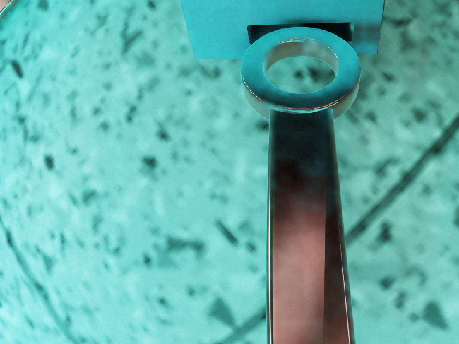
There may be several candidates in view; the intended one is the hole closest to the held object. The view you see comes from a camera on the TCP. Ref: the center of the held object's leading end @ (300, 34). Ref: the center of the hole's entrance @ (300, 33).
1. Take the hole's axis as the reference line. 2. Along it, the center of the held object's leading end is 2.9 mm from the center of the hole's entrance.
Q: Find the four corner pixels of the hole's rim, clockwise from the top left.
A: (246, 25), (354, 21), (352, 41), (249, 44)
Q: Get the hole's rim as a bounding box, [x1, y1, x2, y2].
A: [246, 21, 354, 44]
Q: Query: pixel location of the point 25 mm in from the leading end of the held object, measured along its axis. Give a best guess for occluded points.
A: (301, 99)
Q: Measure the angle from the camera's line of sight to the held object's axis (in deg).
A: 40
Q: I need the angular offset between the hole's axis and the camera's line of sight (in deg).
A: 41
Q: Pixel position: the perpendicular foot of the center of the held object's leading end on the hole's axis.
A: (300, 39)
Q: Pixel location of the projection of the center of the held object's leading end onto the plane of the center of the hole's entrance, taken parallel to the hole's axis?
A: (299, 28)
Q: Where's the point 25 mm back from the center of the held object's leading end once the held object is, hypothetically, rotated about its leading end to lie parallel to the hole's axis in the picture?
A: (302, 99)
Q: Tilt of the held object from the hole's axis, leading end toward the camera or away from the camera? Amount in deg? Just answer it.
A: 0 degrees
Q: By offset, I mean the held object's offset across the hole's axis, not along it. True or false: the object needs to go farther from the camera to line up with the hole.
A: True
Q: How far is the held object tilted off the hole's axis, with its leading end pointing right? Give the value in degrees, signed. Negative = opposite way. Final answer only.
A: 1
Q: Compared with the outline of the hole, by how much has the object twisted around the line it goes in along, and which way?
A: Clockwise, 2°.
